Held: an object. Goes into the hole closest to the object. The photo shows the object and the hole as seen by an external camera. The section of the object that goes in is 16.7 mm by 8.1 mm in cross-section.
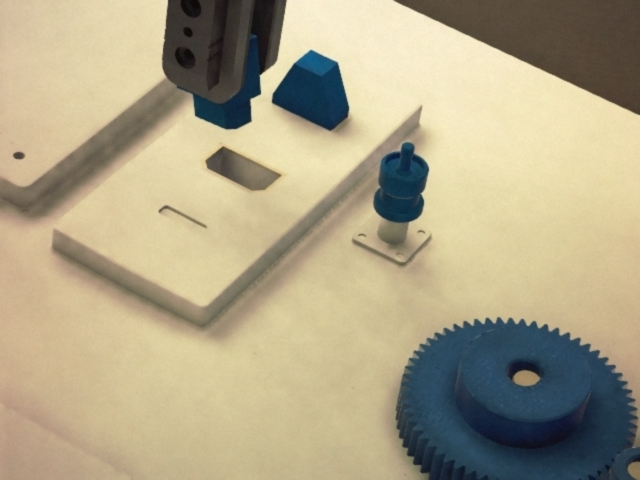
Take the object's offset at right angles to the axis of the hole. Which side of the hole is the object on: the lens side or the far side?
the lens side
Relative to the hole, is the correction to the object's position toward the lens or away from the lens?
Away from the lens
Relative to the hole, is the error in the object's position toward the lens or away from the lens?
Toward the lens
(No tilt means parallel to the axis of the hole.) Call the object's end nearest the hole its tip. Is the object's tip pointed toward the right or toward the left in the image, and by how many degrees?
Toward the right, 10°
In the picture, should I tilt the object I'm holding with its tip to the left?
Yes
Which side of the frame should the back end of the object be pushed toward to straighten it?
Right
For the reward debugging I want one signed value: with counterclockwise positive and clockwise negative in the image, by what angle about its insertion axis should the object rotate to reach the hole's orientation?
13°
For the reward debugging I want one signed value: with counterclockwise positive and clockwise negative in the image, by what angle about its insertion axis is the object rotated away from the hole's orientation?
-13°
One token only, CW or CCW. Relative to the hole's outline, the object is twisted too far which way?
CW
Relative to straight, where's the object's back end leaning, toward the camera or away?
It's leaning away from the camera.
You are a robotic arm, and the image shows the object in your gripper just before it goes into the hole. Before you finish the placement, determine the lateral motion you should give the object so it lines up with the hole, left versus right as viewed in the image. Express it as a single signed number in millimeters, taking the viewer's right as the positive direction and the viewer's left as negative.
+7.4 mm
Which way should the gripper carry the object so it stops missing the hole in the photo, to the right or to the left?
It should carry it to the right.
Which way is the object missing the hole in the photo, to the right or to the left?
It's missing it to the left.
